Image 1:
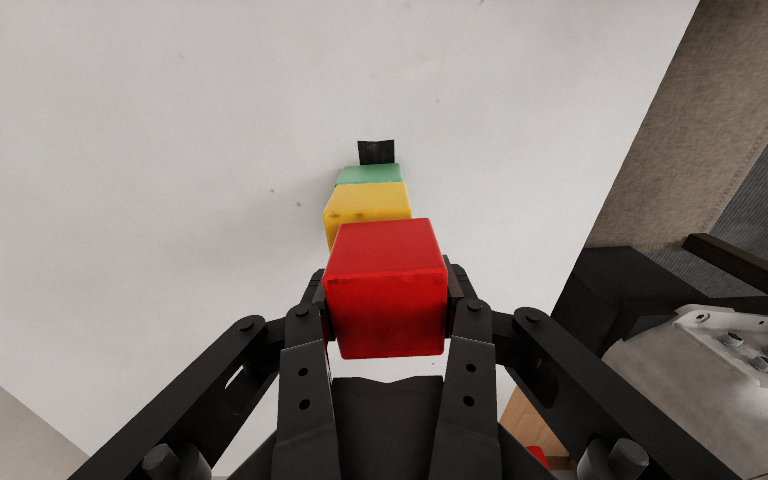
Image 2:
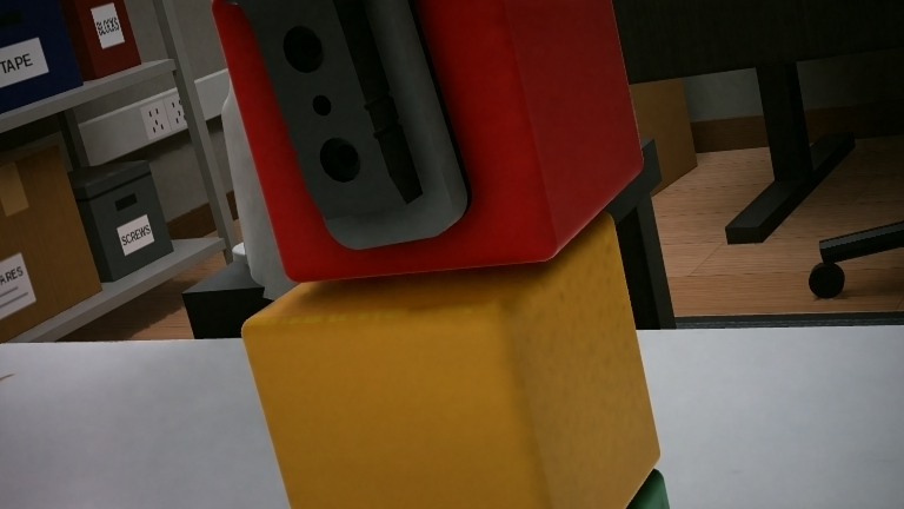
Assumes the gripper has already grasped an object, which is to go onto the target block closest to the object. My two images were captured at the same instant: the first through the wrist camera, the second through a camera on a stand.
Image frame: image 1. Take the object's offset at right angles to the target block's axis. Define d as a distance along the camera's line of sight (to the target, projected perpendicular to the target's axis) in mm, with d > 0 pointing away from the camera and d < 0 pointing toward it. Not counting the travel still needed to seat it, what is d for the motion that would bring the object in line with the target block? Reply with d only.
-3
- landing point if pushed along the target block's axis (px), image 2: (475, 240)
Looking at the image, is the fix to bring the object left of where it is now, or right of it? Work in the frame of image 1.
The fix is to bring it left.
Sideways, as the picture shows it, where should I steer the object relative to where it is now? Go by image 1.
Further left
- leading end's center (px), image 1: (387, 257)
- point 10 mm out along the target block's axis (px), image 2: (415, 203)
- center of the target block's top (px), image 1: (369, 250)
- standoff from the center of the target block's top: 2 mm
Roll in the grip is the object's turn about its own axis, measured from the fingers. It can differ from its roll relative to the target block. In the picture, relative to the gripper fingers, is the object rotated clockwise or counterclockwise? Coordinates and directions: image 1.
It's rotated counterclockwise.
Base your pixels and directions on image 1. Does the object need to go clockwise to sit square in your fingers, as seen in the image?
Yes
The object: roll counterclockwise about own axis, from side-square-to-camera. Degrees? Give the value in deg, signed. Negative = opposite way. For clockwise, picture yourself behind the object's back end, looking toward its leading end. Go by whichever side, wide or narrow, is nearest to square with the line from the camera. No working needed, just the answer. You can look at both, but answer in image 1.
+4
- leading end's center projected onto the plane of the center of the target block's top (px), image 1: (387, 254)
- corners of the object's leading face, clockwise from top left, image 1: (339, 222), (429, 215), (429, 287), (352, 291)
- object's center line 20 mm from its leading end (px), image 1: (387, 279)
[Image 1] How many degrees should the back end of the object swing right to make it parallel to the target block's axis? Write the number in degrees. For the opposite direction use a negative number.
0
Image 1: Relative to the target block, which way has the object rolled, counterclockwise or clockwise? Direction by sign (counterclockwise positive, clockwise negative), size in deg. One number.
+2
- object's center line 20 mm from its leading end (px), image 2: (445, 111)
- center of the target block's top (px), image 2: (430, 262)
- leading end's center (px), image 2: (473, 227)
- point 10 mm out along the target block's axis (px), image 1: (369, 260)
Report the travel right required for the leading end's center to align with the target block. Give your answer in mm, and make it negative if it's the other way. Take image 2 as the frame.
-8
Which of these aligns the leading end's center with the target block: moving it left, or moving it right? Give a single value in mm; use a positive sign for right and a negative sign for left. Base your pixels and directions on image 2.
-8
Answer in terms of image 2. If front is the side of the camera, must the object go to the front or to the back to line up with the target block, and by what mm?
To the front, 7 mm.
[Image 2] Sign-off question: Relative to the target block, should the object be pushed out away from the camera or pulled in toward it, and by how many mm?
In toward the camera, 7 mm
